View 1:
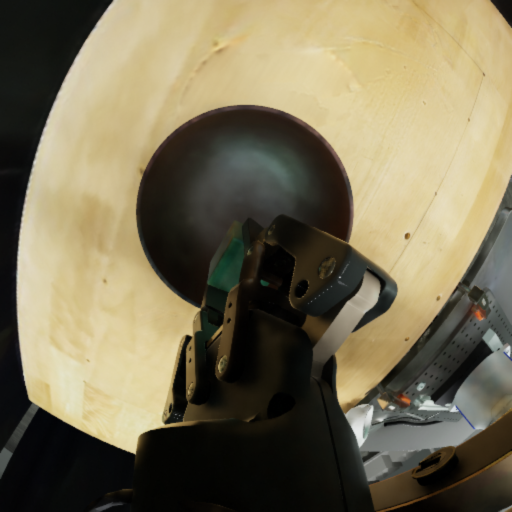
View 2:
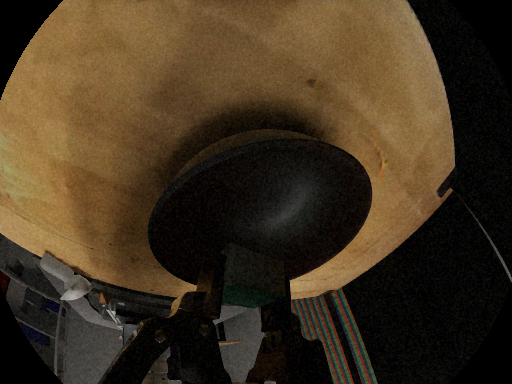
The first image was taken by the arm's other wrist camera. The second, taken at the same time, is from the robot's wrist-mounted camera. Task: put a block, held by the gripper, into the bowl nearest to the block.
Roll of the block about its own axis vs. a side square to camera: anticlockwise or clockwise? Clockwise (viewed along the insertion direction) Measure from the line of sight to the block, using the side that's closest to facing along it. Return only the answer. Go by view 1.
Clockwise

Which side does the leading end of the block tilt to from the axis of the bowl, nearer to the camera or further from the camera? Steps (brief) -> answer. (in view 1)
If it were straight, the block would be seen about 19° from end-on
It's seen about 33° from end-on
Its tail end leans 33 - 19 = 14° further from the camera, so its leading end points nearer to the camera
=> Nearer

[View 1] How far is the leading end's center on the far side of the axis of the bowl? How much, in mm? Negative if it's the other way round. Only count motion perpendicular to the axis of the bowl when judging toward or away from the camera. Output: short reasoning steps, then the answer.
View 1: leading end at (244, 251), bowl at (246, 220)
View 2: leading end at (244, 262), bowl at (270, 249)
Let g be the gap along the axis, d the offset away from view 1's camera, and s the offset to the right in view 1
s ≈ -3.2 mm
In view 1 it looks 21.6 mm out along the axis: 0.21 g + 0.98 d + 0.04 s = 21.6
In view 2 it looks 4.1 mm out along the axis: 0.87 g - 0.09 d + 0.48 s = 4.1
Solving: g = 8.6 mm, d = 20.3 mm
=> 20.3
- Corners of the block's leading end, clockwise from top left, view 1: (234, 218), (281, 240), (253, 279), (209, 262)
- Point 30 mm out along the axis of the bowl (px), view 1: (247, 231)
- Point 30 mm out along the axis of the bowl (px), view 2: (281, 286)
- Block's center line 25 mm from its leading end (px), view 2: (241, 297)
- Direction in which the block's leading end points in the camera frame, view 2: [0.04, -0.65, 0.76]
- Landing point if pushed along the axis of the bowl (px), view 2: (242, 252)
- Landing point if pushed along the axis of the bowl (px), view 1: (244, 247)

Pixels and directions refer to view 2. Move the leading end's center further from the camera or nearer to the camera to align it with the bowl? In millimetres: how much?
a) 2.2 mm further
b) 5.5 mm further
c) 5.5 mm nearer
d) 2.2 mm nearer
b

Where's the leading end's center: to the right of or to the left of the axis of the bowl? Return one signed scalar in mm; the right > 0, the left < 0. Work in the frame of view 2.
-19.9

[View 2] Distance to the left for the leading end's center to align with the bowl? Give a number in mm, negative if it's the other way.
-19.9
